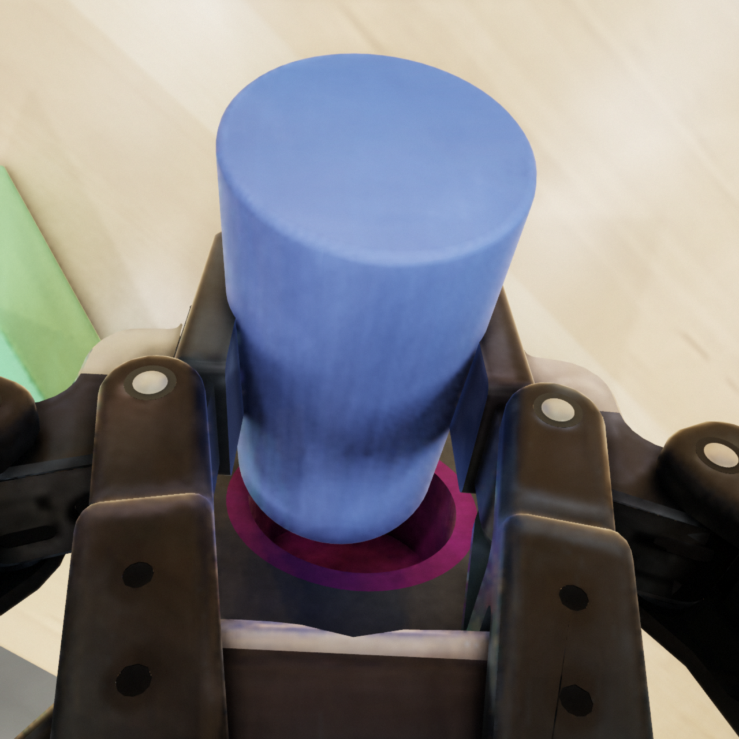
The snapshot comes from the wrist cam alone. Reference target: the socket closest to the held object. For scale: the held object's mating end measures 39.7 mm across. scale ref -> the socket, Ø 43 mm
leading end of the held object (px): (336, 453)

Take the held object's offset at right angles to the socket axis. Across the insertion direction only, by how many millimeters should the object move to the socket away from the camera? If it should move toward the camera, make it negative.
-1.9 mm

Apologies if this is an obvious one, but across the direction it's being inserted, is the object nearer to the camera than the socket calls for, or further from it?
further
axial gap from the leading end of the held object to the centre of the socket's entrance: 9.3 mm

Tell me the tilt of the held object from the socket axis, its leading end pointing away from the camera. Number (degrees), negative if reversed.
27

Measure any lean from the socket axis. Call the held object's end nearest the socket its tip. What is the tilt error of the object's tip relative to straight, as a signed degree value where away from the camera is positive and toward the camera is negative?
+27°
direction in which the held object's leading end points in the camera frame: [-0.10, 0.59, 0.80]
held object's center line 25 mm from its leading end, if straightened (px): (348, 342)
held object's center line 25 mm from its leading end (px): (346, 382)
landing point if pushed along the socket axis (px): (332, 490)
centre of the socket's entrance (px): (353, 498)
